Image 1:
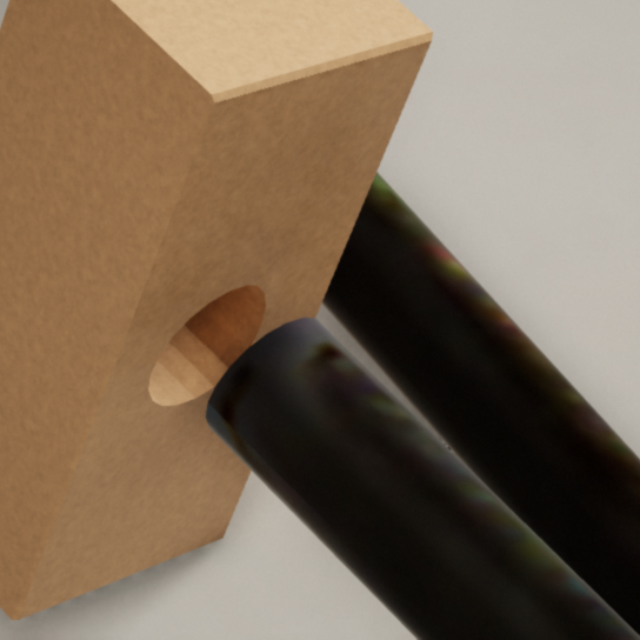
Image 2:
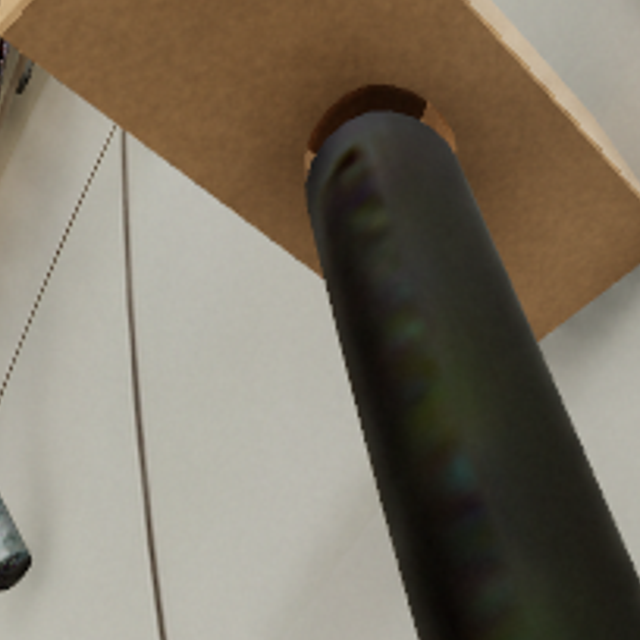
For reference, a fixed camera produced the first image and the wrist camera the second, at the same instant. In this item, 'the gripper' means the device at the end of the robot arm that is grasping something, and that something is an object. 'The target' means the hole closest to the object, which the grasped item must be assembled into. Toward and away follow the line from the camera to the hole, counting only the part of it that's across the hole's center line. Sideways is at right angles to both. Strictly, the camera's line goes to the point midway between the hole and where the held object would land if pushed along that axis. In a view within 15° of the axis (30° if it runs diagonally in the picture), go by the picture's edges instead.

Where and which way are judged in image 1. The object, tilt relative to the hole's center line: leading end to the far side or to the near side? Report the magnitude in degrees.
Far side, 1°

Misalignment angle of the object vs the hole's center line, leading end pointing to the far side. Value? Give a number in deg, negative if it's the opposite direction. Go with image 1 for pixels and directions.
1

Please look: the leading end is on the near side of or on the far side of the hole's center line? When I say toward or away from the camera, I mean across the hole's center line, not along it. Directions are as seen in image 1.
Near side

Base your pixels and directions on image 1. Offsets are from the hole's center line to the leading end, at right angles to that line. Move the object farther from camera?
Yes
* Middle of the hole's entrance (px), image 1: (209, 345)
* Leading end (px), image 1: (264, 374)
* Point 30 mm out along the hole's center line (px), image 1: (365, 500)
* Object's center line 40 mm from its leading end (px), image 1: (475, 585)
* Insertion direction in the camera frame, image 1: [-0.65, -0.62, 0.43]
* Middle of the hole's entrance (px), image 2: (377, 154)
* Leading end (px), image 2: (379, 180)
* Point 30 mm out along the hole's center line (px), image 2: (439, 311)
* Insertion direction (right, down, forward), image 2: [-0.33, -0.71, 0.63]
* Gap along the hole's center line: 9.2 mm
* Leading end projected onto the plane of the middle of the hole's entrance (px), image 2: (364, 139)
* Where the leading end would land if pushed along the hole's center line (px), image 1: (217, 328)
